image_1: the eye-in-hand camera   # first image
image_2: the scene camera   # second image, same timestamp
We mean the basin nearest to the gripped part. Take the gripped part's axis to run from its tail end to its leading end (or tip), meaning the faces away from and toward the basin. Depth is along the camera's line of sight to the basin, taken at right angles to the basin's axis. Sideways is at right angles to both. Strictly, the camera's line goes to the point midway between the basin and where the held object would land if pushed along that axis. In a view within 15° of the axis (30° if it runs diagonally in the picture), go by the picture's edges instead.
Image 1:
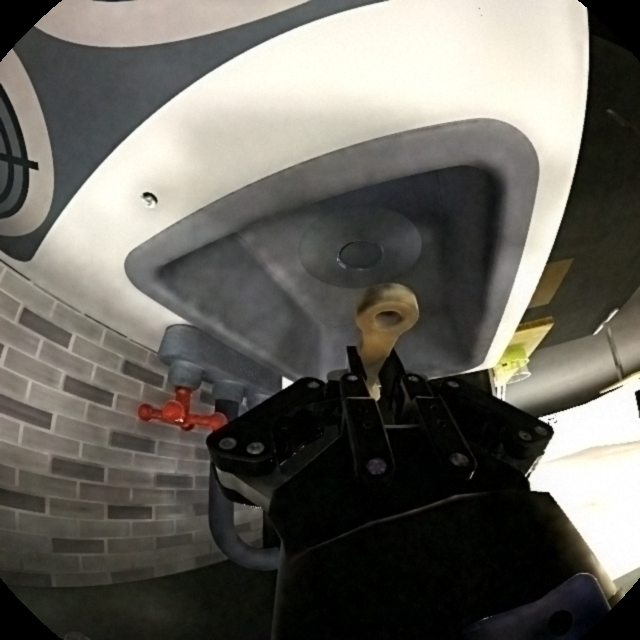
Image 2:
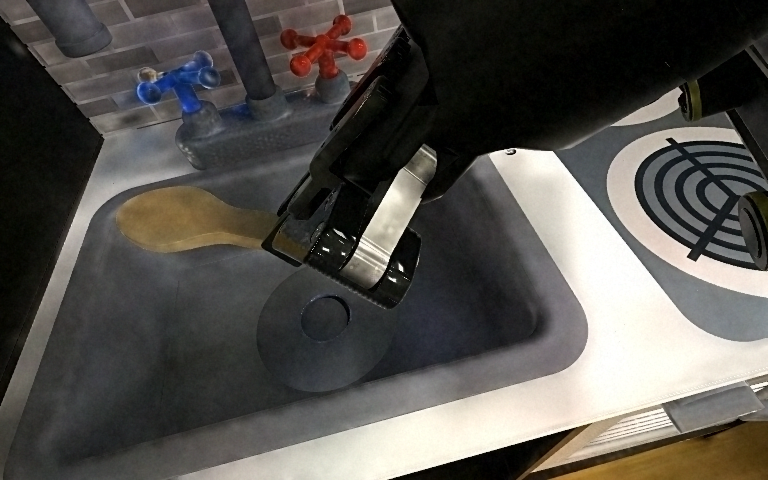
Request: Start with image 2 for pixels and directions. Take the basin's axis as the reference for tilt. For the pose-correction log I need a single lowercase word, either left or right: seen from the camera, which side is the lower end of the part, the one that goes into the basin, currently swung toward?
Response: left
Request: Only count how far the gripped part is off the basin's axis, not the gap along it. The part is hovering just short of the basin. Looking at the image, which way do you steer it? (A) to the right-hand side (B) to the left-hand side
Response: A
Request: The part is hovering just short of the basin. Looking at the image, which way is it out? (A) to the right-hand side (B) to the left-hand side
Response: B
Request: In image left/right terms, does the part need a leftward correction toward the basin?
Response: No
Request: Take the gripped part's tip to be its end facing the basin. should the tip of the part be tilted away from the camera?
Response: no
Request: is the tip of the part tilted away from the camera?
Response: yes
